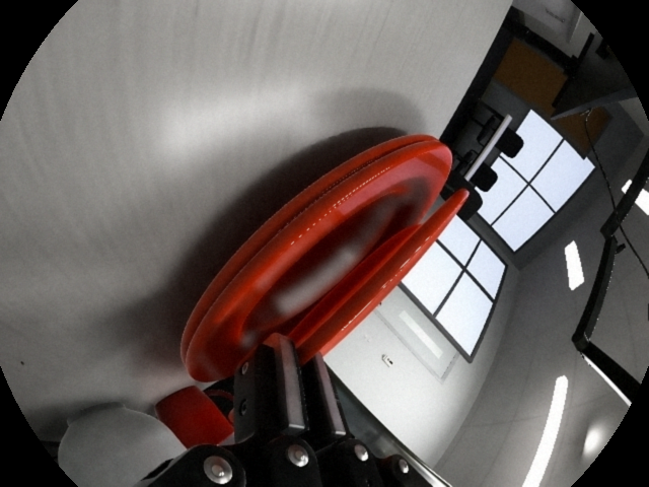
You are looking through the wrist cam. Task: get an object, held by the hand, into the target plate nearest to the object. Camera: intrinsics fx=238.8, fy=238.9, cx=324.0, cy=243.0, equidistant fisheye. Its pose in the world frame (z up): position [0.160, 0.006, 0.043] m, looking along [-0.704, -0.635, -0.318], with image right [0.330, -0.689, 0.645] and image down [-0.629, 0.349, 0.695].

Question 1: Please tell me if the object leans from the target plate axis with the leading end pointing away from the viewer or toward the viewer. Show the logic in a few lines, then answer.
If it were straight, the object would be seen about 85° from end-on
It's seen about 83° from end-on
Its back end leans 85 - 83 = 2° toward the viewer, so its leading end points away from the viewer
So: Away

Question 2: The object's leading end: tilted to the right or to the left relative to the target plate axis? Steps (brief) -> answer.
Leading end at (345, 301)
20 mm back along its center line: (361, 318)
If it were straight, that would be at (360, 318)
The difference has a component of 1.1 px to the right
At about 1.17 px/mm, that's 1.1 / 1.17 = 0.9 mm
Its back end leans asin(0.9 / 20) = 3° that way, so its leading end points to the left
So: Left

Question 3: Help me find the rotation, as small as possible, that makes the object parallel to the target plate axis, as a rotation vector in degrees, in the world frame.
[-1, -3, 0]

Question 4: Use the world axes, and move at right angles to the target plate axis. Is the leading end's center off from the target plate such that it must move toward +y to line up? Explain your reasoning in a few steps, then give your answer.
Move to the right ≈ 6.2 mm, along [0.60, -0.80, 0.00]
Move away from the viewer ≈ -14.0 mm, along [-0.80, -0.60, 0.00]
y: 6.2 × -0.8 + -14.0 × -0.6 = 3.4 mm
So: Yes

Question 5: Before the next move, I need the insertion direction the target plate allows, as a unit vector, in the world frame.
[0.00, 0.00, -1.00]

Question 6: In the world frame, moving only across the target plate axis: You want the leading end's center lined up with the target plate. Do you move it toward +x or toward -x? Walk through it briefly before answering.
Move to the right ≈ 6.2 mm, along [0.60, -0.80, 0.00]
Move away from the viewer ≈ -14.0 mm, along [-0.80, -0.60, 0.00]
x: 6.2 × 0.6 + -14.0 × -0.8 = 14.9 mm
So: +x

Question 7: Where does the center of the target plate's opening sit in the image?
(340, 285)

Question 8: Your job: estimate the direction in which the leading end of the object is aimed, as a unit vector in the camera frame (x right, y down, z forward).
[-0.67, -0.65, 0.34]

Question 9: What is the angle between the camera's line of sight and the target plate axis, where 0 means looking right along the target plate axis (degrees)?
82 deg

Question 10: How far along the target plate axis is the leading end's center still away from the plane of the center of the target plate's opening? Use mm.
10.8 mm

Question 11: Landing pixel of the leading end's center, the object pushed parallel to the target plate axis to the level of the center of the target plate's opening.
(336, 292)

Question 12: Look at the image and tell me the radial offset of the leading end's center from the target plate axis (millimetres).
15.3 mm
